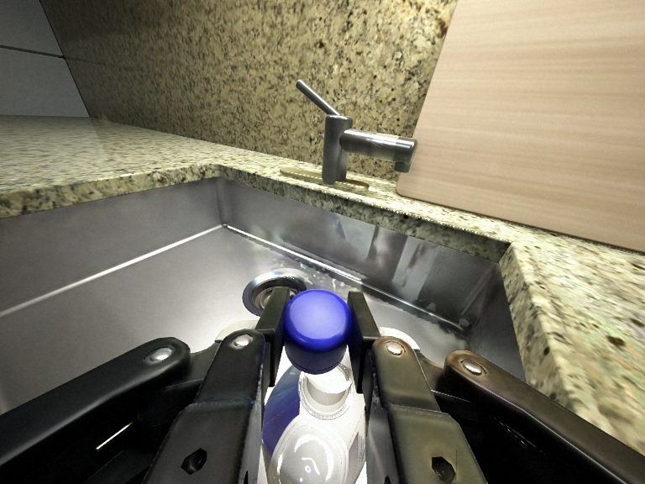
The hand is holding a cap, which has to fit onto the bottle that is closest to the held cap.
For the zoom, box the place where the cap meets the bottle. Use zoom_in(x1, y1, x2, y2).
zoom_in(240, 250, 410, 420)
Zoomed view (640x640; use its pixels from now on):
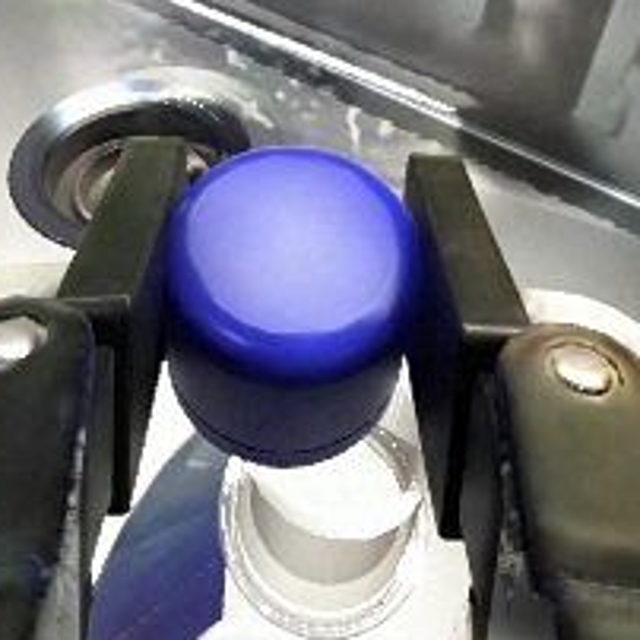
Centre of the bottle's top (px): [338, 429]
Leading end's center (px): [284, 341]
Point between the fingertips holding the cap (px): [290, 215]
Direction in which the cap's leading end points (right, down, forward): [-0.07, 0.81, 0.58]
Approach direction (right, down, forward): [-0.08, 0.85, 0.52]
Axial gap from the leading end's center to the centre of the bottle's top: 11.9 mm
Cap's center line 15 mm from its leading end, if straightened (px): [291, 264]
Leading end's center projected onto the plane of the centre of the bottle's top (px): [278, 394]

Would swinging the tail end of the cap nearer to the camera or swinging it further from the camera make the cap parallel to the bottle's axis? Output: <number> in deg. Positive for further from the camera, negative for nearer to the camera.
4

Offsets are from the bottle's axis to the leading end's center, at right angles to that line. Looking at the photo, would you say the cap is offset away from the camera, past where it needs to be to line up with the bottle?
Yes

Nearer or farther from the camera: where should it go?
nearer
